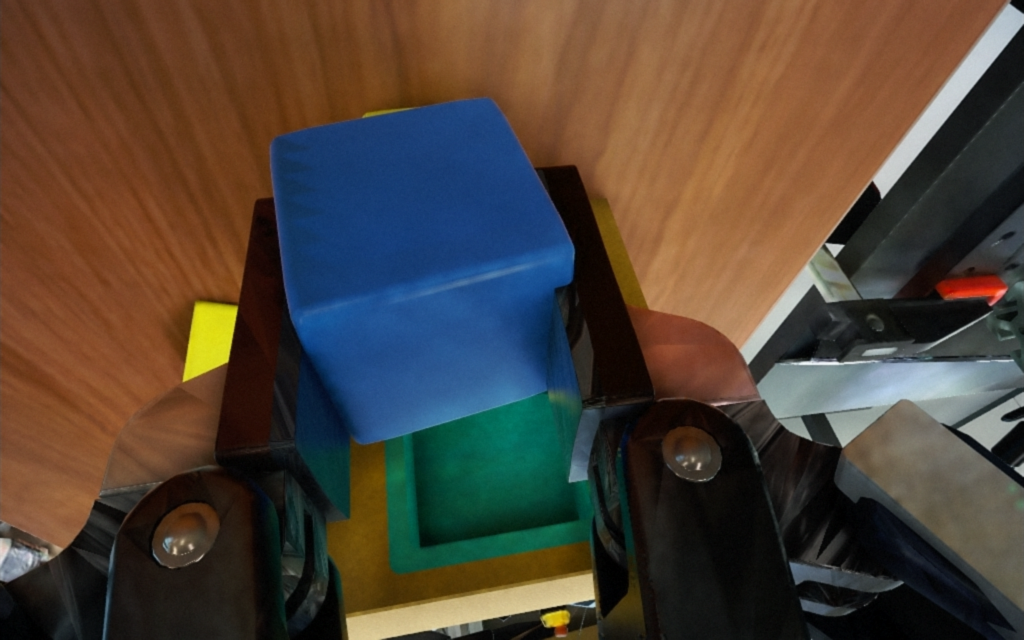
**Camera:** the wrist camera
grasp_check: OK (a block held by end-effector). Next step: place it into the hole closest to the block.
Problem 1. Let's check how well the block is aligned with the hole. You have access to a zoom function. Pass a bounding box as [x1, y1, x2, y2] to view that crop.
[130, 40, 730, 640]
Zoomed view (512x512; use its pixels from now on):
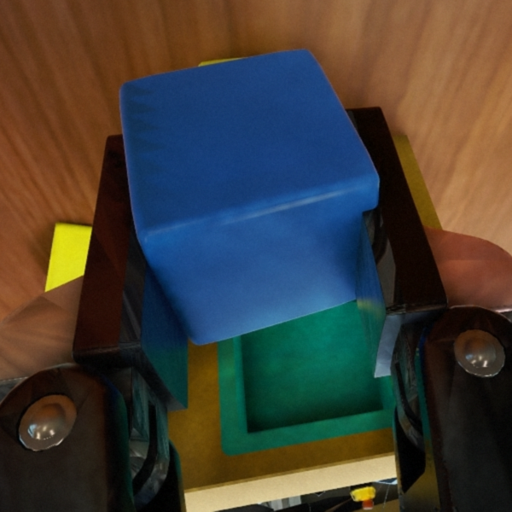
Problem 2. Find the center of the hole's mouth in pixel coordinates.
(307, 344)
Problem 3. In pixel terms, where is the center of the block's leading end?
(260, 253)
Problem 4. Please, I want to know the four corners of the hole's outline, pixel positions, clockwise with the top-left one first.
(229, 290), (362, 271), (396, 407), (238, 434)
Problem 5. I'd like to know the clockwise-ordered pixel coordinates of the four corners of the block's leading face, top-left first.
(167, 211), (312, 176), (366, 301), (192, 352)
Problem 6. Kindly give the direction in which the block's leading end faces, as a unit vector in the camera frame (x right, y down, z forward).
[0.00, 0.59, 0.81]
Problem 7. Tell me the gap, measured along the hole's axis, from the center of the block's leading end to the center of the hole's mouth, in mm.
34.6
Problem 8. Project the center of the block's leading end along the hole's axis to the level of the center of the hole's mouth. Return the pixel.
(275, 331)
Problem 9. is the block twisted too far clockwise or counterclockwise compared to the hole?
counterclockwise
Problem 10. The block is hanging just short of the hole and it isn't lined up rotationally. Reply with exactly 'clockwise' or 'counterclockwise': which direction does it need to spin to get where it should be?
clockwise
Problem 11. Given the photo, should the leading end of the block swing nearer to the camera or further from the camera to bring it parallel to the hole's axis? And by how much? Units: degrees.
2° further
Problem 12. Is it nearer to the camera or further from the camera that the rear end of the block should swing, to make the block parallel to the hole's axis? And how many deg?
2° nearer
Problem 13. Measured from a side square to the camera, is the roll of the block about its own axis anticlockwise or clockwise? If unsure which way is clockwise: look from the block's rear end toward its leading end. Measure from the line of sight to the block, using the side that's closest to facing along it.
anticlockwise
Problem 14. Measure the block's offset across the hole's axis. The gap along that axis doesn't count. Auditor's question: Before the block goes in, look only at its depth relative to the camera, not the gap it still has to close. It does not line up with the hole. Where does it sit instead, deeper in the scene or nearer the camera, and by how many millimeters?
Deeper in the scene, 4.7 mm
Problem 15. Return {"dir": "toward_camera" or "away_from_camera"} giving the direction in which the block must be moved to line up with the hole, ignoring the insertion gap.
{"dir": "toward_camera"}
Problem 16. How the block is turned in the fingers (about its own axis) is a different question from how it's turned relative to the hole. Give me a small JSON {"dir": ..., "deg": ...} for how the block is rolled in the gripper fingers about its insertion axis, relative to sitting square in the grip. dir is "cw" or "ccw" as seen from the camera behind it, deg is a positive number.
{"dir": "ccw", "deg": 9}
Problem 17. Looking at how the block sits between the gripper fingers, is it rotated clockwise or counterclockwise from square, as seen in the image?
Counterclockwise
